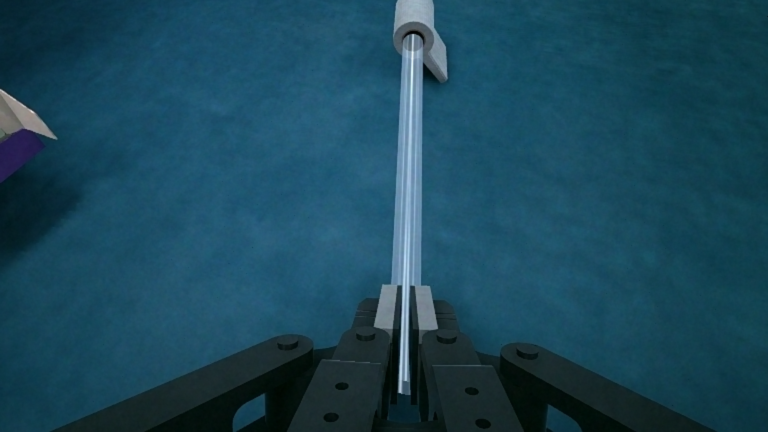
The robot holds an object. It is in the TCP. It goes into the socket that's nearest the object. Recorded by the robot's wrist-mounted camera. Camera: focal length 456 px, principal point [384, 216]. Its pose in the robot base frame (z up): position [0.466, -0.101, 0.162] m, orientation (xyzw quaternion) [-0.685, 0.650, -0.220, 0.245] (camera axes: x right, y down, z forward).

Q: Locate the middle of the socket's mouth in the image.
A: [413, 40]
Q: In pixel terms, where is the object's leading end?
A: [412, 43]
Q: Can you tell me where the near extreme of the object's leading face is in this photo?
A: [413, 34]
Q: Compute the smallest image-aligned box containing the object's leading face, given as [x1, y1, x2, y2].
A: [402, 34, 422, 51]
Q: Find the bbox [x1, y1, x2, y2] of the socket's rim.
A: [402, 30, 424, 50]
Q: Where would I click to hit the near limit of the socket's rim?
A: [413, 30]
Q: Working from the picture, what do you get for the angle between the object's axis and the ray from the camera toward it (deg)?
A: 35
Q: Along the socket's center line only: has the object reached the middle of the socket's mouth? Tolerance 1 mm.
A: yes
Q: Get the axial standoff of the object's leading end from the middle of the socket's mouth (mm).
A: 0.5
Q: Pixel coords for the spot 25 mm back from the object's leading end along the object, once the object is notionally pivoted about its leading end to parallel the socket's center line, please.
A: [411, 69]
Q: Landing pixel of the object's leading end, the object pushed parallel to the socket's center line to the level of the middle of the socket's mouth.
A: [412, 42]
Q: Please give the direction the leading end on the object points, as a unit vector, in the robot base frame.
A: [1.00, 0.00, 0.07]
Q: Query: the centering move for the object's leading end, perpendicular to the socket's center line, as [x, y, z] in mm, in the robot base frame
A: [0.0, -0.4, 1.1]
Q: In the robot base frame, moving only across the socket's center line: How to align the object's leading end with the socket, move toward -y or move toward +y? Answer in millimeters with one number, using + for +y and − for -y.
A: -0.4
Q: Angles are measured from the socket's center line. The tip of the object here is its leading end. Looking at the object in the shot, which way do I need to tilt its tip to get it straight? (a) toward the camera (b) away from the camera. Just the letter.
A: b
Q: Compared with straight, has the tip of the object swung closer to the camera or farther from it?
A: closer
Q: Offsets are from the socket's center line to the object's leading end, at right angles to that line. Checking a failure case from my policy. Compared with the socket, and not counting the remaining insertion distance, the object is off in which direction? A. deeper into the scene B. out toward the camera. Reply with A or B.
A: A
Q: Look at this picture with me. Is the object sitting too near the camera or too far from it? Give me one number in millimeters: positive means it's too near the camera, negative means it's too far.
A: -1.1 mm
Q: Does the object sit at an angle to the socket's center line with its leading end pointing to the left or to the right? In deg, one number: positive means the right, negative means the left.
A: 0
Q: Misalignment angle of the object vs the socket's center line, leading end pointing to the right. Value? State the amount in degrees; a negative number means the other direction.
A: 0
